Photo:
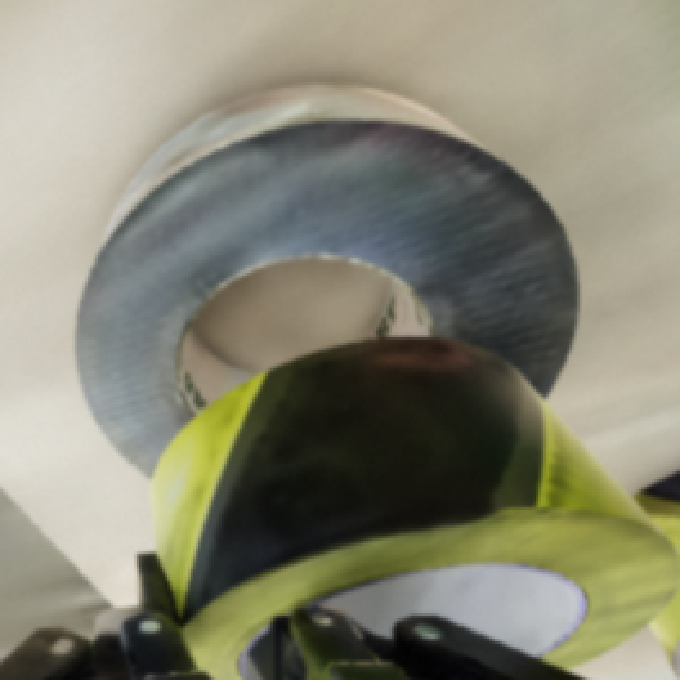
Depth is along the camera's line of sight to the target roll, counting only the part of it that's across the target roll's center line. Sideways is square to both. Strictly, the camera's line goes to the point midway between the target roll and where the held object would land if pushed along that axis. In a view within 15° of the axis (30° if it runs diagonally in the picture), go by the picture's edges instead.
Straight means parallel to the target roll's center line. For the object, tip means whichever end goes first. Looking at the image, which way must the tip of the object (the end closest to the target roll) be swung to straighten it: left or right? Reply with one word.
right
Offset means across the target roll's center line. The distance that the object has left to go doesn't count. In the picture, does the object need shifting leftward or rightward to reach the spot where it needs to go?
It needs shifting leftward.
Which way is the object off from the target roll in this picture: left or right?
right
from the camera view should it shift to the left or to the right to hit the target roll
to the left
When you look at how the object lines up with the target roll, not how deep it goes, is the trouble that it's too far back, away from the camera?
Yes
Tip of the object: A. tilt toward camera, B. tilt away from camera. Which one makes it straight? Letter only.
B
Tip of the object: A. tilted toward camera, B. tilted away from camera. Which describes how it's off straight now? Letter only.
A
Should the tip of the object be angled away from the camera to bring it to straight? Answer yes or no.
yes
